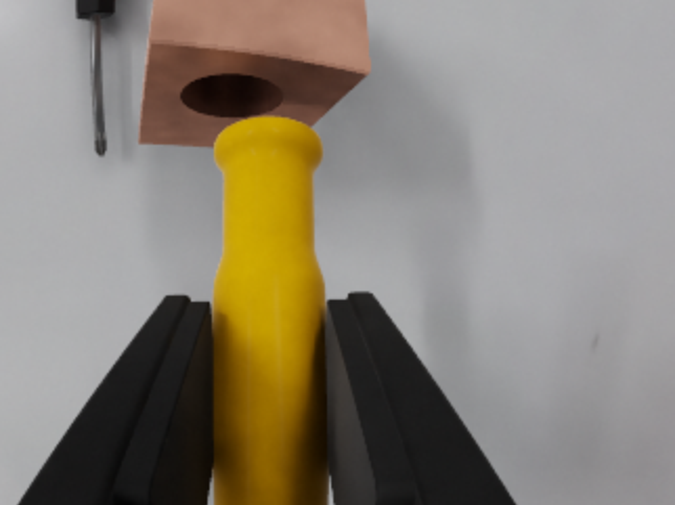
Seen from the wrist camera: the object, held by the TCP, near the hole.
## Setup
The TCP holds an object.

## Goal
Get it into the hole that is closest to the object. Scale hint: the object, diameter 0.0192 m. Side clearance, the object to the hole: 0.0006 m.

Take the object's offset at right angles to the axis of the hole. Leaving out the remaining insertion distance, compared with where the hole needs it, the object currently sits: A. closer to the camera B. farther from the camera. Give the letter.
A

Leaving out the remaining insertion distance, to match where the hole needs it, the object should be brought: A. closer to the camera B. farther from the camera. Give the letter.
B

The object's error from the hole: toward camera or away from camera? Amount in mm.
Toward camera, 7.1 mm.

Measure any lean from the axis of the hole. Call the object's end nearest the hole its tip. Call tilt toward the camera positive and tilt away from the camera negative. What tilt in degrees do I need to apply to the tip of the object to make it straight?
+10.1°

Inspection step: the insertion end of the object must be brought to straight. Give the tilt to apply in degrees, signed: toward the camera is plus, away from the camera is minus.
10.1°

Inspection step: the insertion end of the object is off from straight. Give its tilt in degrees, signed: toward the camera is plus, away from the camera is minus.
-10.1°

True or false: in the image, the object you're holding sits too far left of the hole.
False
